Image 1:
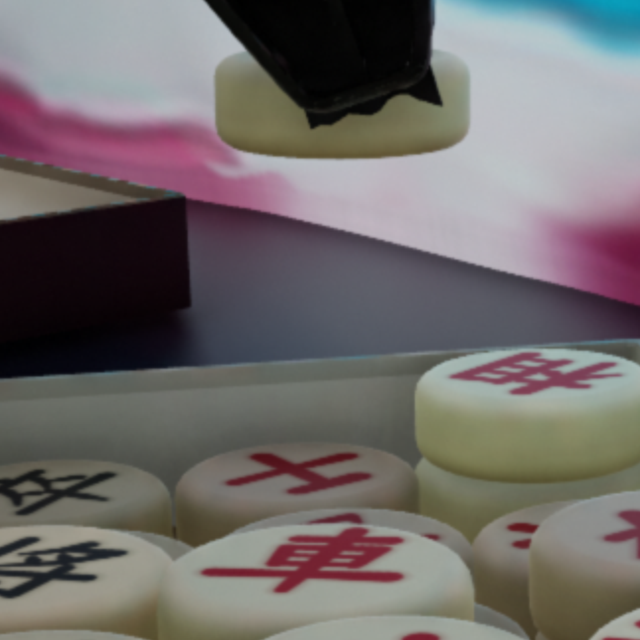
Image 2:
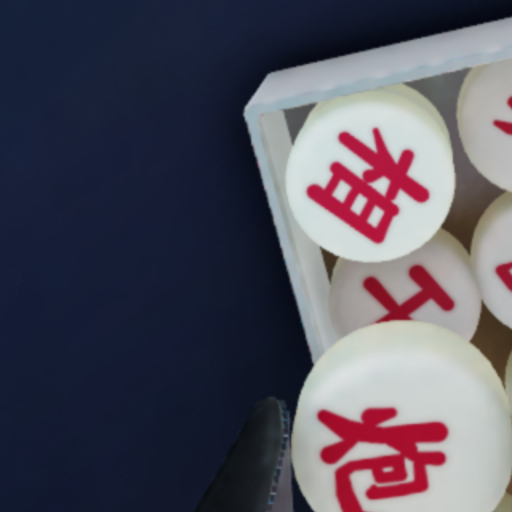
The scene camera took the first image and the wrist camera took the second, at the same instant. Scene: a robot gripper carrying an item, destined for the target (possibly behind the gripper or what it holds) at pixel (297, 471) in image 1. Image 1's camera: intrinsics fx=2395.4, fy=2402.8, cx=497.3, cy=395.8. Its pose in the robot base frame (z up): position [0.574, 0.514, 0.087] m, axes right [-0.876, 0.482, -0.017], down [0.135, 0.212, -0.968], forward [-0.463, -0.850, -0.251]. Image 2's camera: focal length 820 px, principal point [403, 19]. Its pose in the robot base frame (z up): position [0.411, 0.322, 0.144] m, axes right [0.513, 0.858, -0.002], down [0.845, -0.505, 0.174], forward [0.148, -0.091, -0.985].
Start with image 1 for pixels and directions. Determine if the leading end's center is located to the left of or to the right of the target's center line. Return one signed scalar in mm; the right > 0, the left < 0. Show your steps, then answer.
Leading end at [343, 143], target at [297, 471]
Gap along the axis ≈ 35.6 mm
Pushed straight on, it lands at [354, 470]
Its miss has a component of 57.3 px to the right
Scale that way ≈ 9.24 px/mm
Offset = 57.3 / 9.24 = 6.2 mm
So: 6.2

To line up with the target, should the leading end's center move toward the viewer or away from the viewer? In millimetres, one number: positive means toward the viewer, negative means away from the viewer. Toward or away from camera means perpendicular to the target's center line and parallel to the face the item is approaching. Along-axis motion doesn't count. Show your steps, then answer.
Image 1: leading end at [343, 143], target at [297, 471]
Image 2: leading end at [403, 410], target at [404, 310]
Let g be the gap along the axis, d the offset away from image 1's camera, and s the offset to the right in image 1
s ≈ 6.2 mm
In image 1 it looks 34.0 mm out along the axis: 0.96 g + 0.28 d = 34.0
In image 2 it looks -0.1 mm across the axis (right is positive): -0.99 d - 0.12 s = -0.1
Solving: g = 35.6 mm, d = -0.7 mm
So: -0.7
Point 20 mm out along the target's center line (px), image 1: [290, 290]
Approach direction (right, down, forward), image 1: [0.02, 0.97, 0.25]
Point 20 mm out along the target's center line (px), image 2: [404, 381]
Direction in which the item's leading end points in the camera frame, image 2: [0.01, -0.16, 0.99]
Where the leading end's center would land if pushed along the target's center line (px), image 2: [403, 276]

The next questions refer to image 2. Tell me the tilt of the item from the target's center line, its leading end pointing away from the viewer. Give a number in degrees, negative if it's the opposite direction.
1
